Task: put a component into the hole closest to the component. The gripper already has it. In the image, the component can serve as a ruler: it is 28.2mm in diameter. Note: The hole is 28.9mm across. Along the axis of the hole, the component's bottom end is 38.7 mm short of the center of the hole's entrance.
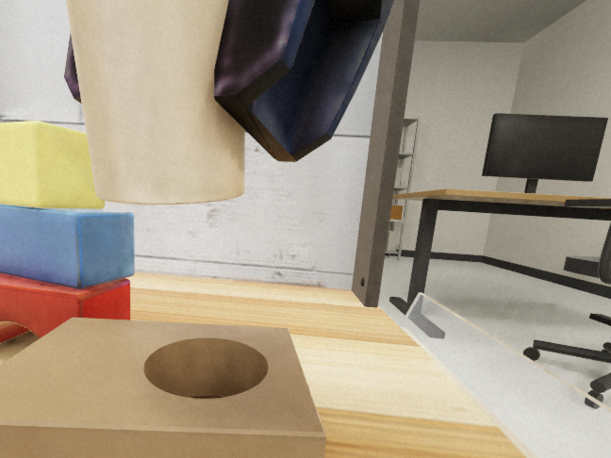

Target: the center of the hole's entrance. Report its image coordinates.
[207, 362]
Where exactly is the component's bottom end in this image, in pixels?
[174, 193]
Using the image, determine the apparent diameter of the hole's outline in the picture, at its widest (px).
125 px
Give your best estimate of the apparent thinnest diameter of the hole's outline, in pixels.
60 px
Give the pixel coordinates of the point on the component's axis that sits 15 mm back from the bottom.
[167, 110]
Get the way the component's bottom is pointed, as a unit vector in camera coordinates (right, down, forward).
[-0.01, 0.94, 0.34]
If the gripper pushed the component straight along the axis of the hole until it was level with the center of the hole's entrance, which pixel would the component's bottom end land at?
[170, 372]
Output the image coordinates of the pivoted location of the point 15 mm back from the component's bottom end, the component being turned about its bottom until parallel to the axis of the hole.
[175, 113]
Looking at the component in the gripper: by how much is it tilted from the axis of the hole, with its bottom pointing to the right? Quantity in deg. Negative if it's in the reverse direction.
5
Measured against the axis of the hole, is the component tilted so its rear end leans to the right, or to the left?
left
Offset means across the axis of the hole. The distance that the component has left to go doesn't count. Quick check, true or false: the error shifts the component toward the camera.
True
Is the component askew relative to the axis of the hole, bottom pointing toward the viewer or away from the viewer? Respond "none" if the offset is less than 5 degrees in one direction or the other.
away
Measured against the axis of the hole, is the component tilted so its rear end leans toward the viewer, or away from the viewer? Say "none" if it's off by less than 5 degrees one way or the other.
toward
